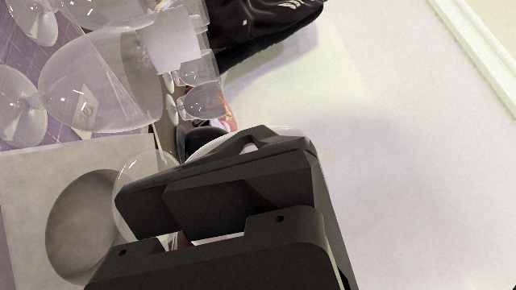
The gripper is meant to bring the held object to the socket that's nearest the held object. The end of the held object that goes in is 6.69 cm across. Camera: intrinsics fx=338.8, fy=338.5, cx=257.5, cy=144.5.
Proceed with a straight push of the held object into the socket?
No. Swing the held object's rear end 3° down in the image, pivoting on its leading end. Move the held object 20.0 mm down in the image and 28.9 mm towards the camera. Then guide it straight in.
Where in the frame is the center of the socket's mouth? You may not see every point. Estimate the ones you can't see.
x=103, y=225
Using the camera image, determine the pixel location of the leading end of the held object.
x=154, y=198
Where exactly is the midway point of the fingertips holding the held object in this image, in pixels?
x=275, y=187
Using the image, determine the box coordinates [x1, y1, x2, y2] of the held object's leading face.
[110, 148, 188, 249]
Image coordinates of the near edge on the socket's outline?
x=46, y=223
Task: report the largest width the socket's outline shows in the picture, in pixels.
122 px
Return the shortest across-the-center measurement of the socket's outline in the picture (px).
96 px
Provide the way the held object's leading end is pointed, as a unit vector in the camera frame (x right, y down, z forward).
[-0.86, 0.09, 0.50]
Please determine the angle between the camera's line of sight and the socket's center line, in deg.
38°
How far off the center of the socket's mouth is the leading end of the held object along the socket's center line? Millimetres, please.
8.5 mm
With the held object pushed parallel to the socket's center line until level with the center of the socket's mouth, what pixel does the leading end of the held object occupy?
x=145, y=197
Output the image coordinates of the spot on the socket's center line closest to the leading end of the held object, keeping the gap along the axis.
x=112, y=227
